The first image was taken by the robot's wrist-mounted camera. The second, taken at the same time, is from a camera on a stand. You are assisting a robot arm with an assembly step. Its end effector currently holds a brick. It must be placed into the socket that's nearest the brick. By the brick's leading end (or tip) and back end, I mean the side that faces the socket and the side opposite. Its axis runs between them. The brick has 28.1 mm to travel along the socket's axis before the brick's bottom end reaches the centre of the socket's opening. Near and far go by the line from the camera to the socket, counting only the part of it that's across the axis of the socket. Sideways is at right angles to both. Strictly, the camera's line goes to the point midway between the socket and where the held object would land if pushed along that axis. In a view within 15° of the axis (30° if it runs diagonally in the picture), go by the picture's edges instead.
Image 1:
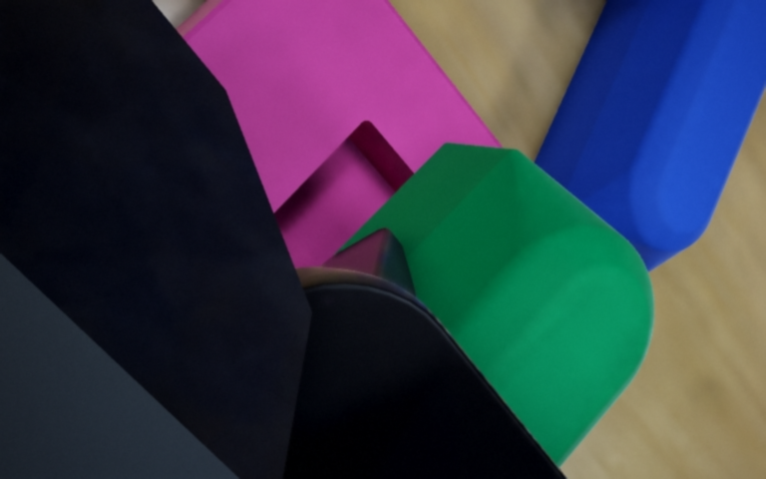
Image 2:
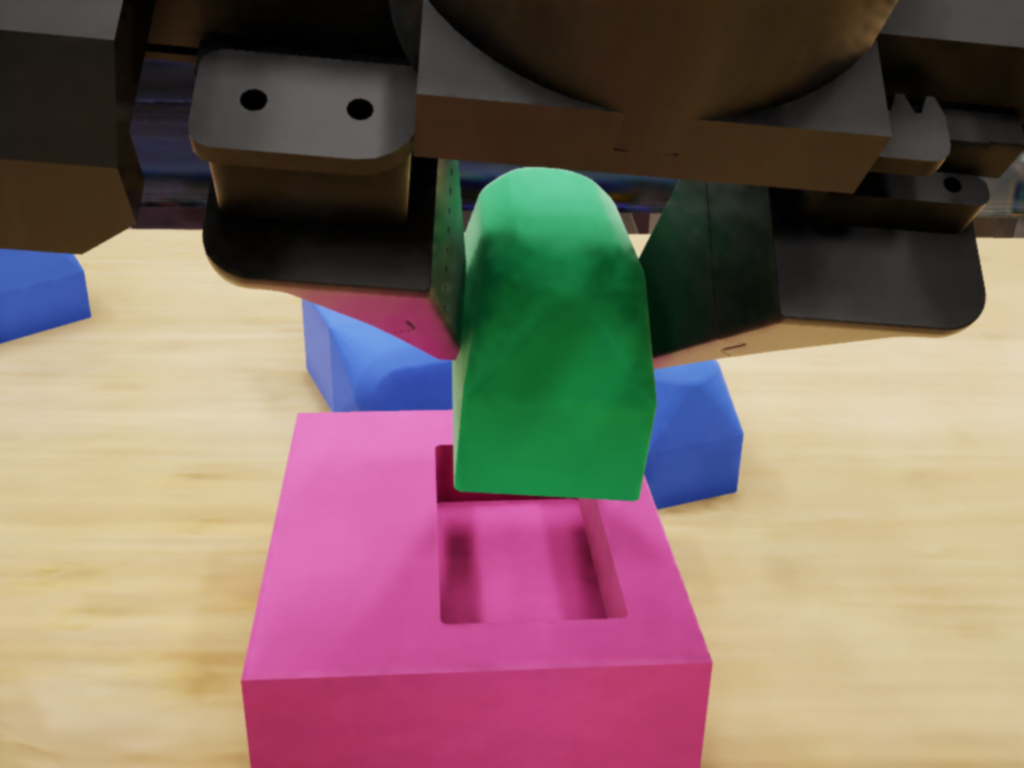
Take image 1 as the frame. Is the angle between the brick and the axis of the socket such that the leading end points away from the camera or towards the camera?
towards
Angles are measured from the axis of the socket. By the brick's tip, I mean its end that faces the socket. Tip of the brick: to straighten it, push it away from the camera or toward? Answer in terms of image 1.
Away
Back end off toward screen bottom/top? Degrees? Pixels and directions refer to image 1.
Toward screen bottom, 4.0°
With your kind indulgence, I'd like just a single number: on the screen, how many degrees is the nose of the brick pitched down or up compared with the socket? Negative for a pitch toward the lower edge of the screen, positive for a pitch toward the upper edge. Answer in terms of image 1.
+4.0°
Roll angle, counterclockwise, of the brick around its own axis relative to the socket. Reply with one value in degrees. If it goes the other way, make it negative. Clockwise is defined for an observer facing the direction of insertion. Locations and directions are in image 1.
-1.2
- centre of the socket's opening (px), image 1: [308, 304]
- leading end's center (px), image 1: [369, 347]
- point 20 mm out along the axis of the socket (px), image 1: [351, 319]
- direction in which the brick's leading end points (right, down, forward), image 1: [-0.46, -0.15, 0.88]
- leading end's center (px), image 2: [534, 404]
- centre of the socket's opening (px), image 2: [519, 520]
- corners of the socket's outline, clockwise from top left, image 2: [434, 445], [580, 441], [629, 617], [440, 624]
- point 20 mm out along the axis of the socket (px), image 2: [521, 435]
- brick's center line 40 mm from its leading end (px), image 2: [559, 207]
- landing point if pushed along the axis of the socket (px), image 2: [530, 527]
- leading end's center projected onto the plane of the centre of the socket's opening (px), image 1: [305, 322]
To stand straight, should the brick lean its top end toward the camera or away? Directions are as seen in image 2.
away
